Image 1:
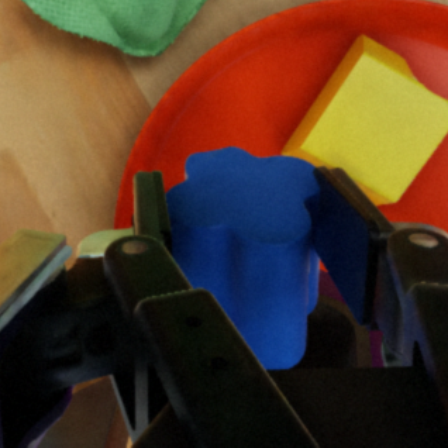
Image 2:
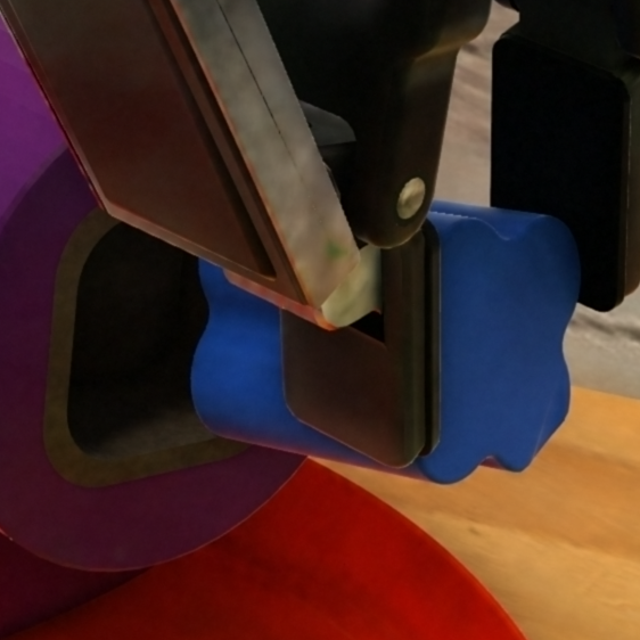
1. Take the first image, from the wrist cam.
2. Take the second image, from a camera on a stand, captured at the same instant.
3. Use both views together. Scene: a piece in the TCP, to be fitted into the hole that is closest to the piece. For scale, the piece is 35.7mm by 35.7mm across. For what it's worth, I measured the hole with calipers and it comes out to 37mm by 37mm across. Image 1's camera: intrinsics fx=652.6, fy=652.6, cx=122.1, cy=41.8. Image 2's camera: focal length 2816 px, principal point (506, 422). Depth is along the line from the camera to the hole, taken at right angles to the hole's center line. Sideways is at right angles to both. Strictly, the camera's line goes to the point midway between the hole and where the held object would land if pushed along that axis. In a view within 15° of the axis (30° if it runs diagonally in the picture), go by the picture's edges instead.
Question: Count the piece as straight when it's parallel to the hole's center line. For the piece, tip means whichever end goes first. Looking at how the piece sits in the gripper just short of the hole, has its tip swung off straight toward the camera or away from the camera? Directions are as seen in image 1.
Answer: Its tip has swung 12° away from the camera.
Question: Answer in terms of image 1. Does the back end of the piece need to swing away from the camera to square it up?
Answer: Yes
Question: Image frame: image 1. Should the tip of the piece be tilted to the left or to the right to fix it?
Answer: The tip should be tilted to the left.
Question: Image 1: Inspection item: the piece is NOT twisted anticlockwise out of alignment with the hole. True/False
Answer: True
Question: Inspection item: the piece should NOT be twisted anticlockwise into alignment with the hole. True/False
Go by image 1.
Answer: False
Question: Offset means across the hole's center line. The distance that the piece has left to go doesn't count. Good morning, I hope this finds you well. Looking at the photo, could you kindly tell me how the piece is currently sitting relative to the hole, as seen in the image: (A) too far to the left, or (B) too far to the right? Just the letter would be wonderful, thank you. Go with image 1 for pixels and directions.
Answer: A
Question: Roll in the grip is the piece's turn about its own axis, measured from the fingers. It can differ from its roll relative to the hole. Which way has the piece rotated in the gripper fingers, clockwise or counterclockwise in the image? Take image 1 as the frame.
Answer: Clockwise
